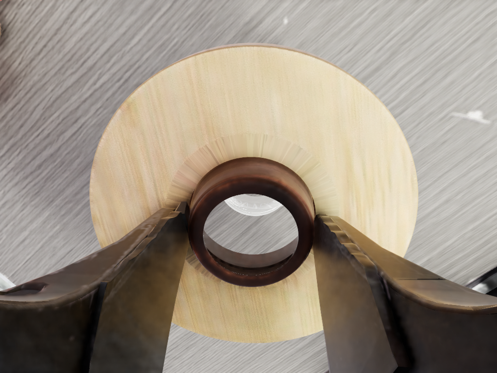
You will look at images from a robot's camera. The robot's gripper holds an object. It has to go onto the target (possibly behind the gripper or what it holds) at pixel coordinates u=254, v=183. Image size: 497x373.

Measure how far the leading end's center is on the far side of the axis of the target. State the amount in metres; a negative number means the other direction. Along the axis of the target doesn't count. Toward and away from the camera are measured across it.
-0.0002
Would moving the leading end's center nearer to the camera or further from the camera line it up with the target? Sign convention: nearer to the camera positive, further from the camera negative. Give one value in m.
-0.0002
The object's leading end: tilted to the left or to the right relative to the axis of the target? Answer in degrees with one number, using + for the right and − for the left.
-1
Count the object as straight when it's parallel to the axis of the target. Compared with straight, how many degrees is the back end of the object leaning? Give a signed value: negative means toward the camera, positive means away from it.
+2°
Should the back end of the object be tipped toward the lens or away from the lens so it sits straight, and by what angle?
Toward the lens, 2°
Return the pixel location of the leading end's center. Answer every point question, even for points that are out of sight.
(252, 203)
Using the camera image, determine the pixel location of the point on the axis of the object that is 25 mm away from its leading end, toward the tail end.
(250, 234)
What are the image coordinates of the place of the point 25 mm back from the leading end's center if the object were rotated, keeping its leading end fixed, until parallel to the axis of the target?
(249, 232)
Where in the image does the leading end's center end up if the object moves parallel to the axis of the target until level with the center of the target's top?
(254, 182)
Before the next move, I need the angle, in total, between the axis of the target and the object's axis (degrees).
2°
